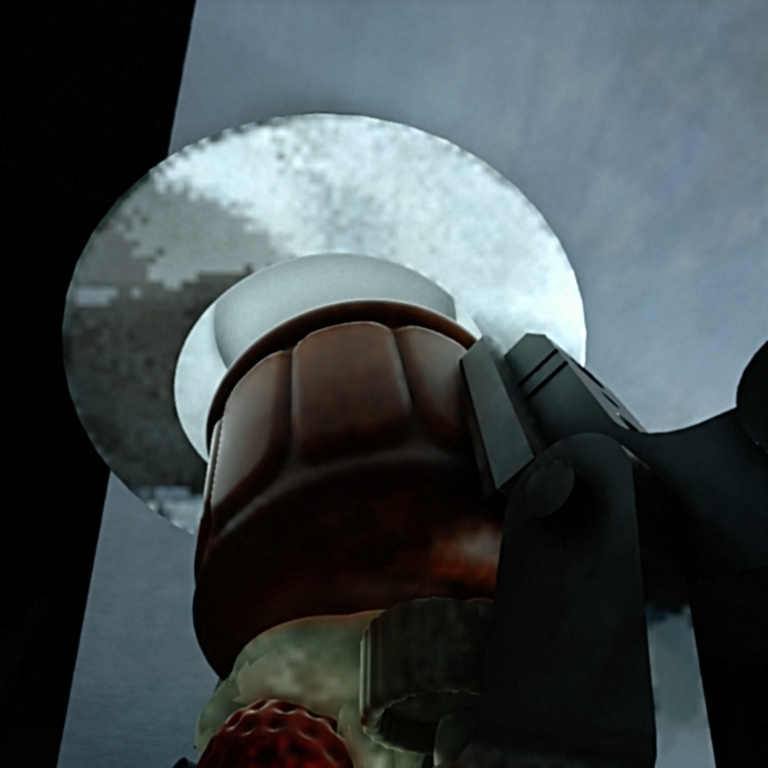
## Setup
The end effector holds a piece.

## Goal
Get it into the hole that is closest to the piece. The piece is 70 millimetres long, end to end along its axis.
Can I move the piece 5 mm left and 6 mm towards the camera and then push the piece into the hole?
No. Swing the piece's rear end 2 deg left, pivoting on its leading end. Then make that move, and push it straight in.
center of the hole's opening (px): (339, 405)
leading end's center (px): (364, 432)
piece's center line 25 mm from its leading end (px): (377, 522)
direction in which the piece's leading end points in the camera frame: [-0.13, -0.53, 0.84]
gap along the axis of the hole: 2 mm
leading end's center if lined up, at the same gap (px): (339, 411)
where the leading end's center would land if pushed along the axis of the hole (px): (363, 426)
